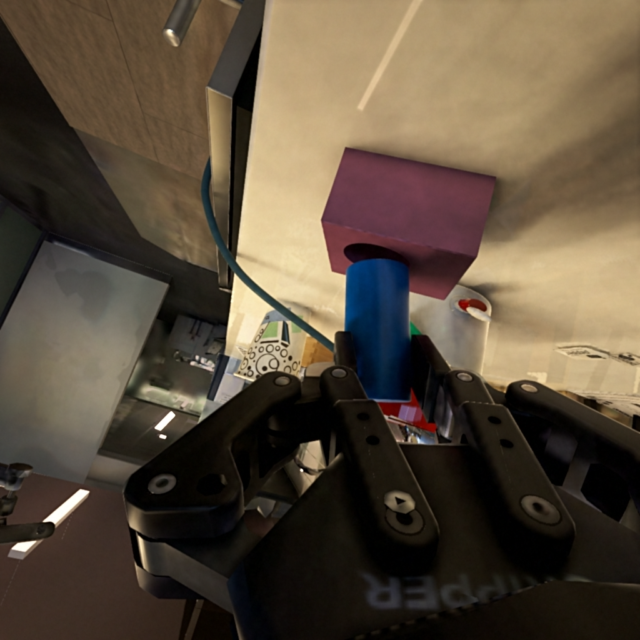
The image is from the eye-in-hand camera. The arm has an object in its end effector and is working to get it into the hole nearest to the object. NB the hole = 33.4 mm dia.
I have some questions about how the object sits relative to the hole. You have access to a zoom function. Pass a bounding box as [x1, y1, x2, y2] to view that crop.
[170, 170, 460, 460]
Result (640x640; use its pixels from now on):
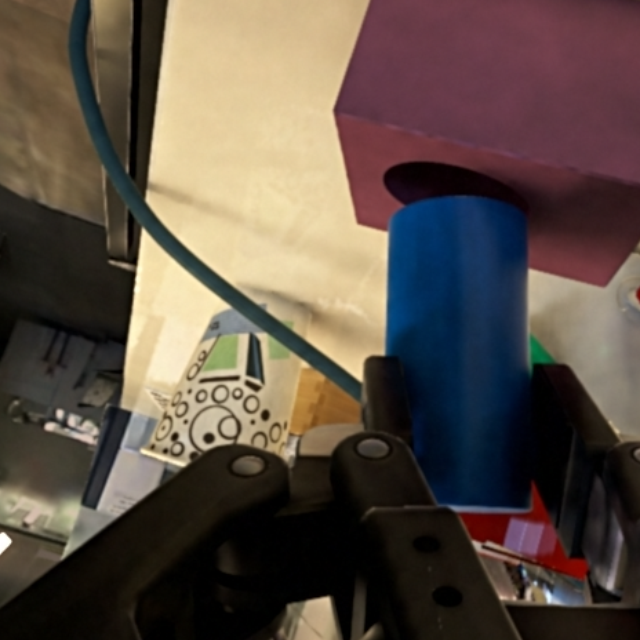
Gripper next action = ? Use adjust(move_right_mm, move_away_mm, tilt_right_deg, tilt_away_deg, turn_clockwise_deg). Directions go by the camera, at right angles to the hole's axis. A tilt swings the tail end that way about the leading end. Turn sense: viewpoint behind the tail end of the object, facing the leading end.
adjust(-1.8, 2.4, -15, 2, 0)
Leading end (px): [457, 222]
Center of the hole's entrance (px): [455, 198]
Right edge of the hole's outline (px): [529, 218]
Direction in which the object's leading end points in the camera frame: [0.04, -0.97, 0.24]
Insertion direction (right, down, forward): [0.30, -0.94, 0.19]
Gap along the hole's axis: 6.2 mm
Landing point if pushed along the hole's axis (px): [464, 196]
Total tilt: 15°
